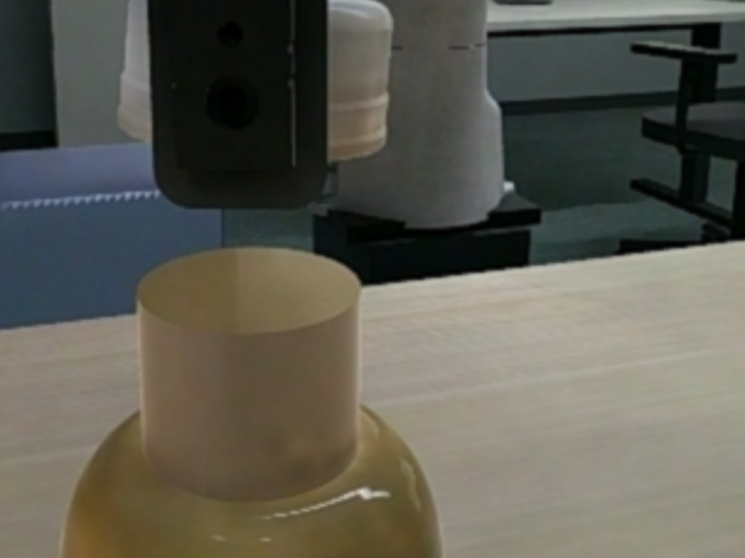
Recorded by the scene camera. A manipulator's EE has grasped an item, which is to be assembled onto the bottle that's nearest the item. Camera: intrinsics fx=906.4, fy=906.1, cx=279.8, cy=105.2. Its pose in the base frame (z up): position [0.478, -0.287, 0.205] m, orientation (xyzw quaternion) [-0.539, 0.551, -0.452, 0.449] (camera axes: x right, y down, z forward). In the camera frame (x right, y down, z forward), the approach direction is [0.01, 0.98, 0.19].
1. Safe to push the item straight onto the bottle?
Not yet. Swing the item's top 5 deg to the left, pivoting on its lower end. Move the item 0.8 mm to the left and 1.6 mm nearer to the camera. Then push it straight on.
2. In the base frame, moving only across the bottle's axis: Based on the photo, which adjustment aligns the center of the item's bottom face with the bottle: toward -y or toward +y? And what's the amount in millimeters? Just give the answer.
0.7 mm +y
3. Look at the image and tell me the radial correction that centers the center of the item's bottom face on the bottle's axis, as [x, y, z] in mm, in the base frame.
[-1.6, 0.7, 0.0]
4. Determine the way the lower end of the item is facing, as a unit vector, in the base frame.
[-0.01, 0.09, -1.00]
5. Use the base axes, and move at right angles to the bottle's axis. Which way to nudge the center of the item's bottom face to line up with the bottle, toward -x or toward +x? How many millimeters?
1.6 mm -x
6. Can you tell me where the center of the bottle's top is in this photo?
[249, 285]
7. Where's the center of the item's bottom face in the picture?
[252, 129]
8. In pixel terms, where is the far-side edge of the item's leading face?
[251, 105]
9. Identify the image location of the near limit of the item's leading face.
[253, 161]
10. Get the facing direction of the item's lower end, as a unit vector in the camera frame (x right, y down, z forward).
[-0.08, 0.98, 0.18]
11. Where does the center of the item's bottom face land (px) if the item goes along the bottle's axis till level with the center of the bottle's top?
[254, 281]
